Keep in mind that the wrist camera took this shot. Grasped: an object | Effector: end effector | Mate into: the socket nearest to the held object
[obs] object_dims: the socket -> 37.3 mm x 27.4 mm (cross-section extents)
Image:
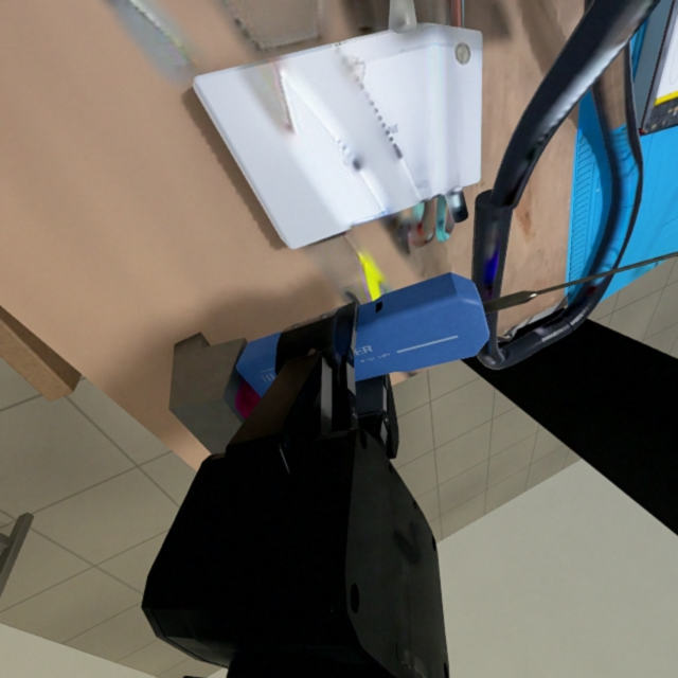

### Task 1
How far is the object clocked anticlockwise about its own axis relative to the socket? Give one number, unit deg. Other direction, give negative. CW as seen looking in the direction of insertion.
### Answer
-1
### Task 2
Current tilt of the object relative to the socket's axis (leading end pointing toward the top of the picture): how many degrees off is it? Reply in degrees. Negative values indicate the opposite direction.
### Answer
-2
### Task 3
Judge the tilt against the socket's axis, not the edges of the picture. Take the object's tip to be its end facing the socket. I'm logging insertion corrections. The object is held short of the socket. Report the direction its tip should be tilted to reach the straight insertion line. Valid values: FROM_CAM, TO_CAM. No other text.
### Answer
TO_CAM
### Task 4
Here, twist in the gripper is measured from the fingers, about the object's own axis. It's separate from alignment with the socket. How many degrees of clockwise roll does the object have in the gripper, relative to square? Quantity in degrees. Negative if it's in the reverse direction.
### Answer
0
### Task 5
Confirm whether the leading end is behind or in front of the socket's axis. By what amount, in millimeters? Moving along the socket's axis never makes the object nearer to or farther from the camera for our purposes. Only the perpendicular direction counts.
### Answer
2.0 mm in front
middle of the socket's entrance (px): (256, 406)
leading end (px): (255, 372)
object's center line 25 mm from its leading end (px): (288, 363)
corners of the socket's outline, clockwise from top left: (247, 371), (271, 408), (264, 441), (236, 404)
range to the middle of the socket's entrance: 21.9 cm
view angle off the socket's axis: 63 degrees
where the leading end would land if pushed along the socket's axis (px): (248, 374)
